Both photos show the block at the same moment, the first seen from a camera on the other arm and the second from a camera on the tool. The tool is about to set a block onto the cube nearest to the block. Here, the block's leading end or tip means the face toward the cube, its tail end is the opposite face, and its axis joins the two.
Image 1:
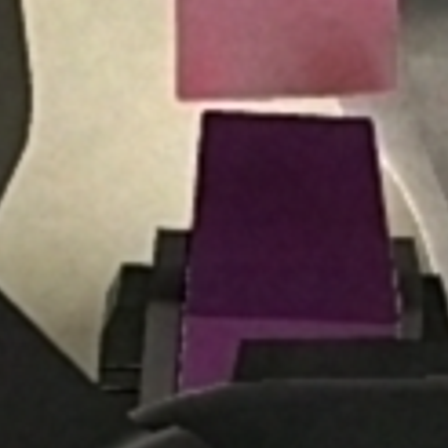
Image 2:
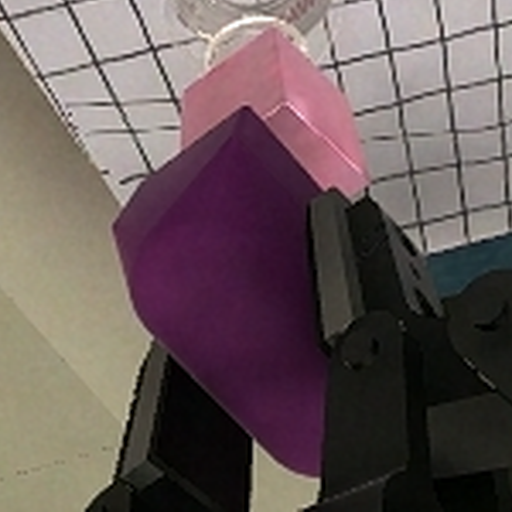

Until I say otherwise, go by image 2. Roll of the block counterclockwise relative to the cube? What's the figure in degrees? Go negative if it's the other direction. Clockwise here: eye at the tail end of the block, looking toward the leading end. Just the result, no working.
-1
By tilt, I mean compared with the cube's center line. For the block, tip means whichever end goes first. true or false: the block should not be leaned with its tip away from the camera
true
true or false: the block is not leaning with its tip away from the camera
false
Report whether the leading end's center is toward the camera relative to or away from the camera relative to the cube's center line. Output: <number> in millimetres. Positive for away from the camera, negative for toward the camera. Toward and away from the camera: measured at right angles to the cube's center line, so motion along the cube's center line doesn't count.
0.3
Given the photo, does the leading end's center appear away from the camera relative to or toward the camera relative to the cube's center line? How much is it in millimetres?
0.3 mm away
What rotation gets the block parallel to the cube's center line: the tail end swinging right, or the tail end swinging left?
Right
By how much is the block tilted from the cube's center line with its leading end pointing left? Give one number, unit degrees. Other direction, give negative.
-6
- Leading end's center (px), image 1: [290, 203]
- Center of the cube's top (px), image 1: [286, 83]
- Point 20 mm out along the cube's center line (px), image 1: [288, 209]
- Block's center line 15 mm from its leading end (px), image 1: [282, 285]
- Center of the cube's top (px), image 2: [277, 182]
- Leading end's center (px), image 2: [283, 247]
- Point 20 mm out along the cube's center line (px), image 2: [284, 249]
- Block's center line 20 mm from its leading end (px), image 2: [278, 308]
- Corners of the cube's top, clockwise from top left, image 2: [173, 180], [286, 102], [375, 184], [270, 250]
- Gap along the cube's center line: 19.1 mm
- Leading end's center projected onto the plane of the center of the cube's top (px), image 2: [277, 183]
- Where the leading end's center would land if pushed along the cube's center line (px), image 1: [287, 83]
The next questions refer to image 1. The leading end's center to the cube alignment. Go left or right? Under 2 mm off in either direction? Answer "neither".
neither
